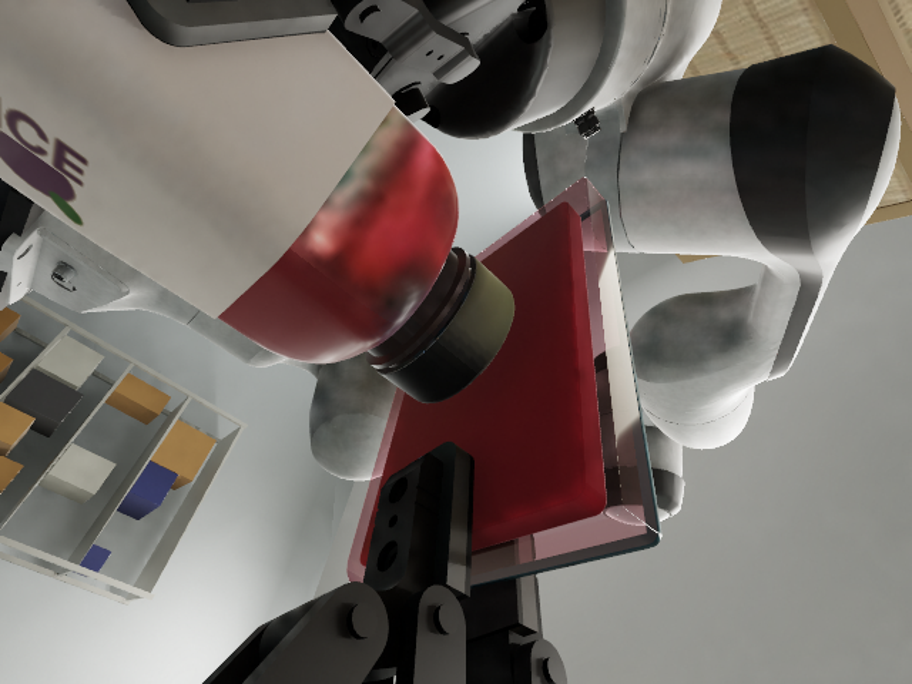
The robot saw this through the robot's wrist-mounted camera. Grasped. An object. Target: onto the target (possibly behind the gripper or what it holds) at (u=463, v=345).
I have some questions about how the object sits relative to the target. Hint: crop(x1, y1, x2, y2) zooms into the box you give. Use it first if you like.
crop(160, 130, 710, 680)
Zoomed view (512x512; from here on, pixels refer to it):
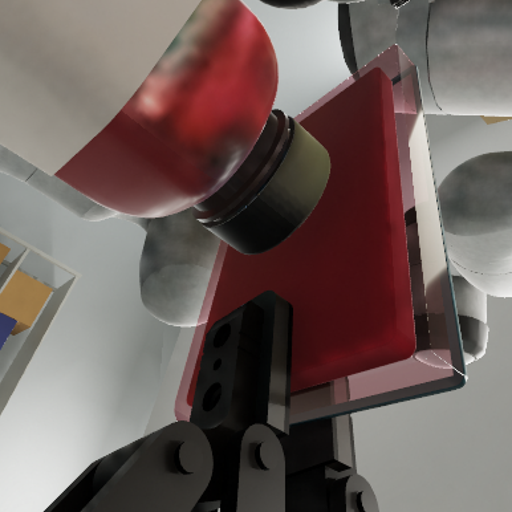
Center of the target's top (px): (283, 200)
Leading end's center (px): (296, 210)
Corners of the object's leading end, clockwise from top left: (243, 153), (396, 41), (430, 356), (164, 434)
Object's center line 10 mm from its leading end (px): (316, 227)
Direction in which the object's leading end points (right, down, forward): [-0.70, -0.57, -0.43]
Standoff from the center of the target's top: 7.0 mm
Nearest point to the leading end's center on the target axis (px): (297, 213)
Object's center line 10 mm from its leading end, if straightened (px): (316, 227)
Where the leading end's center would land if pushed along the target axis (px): (281, 198)
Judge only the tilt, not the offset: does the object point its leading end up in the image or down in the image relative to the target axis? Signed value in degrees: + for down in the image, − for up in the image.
0
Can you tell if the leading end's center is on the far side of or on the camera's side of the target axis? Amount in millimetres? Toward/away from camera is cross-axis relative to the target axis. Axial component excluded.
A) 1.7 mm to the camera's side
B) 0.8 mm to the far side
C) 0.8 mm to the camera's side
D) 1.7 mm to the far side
D
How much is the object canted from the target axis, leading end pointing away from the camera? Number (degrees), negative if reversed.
0
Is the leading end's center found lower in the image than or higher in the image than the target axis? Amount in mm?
Higher, 0.3 mm
